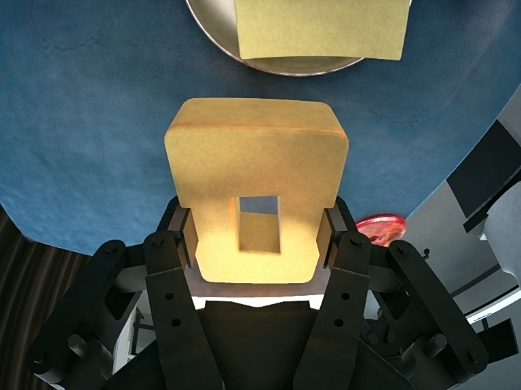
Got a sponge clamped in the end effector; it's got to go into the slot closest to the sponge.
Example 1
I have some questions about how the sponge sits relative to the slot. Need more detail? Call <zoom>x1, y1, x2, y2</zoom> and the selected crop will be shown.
<zoom>110, 70, 430, 390</zoom>
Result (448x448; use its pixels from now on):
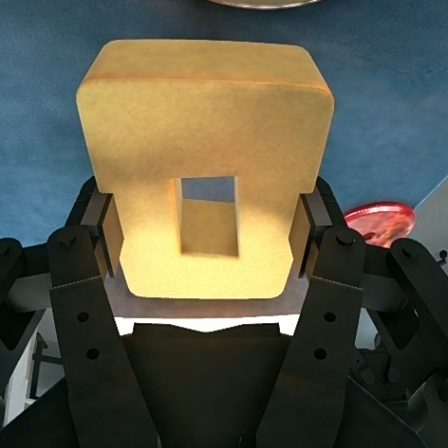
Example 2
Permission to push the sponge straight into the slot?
Not yet. Tilt the sponge's tail end 5.4° to the left and 7.4° nearer to the camera, pivoting on its leading end. Shift the sponge 1.8 mm to the left and 5.4 mm further from the camera. Then guide it straight in.
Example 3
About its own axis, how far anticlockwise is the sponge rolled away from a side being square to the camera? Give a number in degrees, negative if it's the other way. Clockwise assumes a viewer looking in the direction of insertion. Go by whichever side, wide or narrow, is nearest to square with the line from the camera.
+2.5
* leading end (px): (204, 271)
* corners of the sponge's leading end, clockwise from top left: (141, 244), (267, 246), (274, 299), (134, 297)
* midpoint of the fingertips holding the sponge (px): (206, 187)
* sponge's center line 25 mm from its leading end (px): (206, 238)
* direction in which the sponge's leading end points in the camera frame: [-0.04, 0.74, 0.67]
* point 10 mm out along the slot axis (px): (198, 256)
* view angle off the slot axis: 26.4°
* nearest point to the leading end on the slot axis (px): (199, 262)
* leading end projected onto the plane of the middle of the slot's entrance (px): (205, 275)
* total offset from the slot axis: 5.7 mm
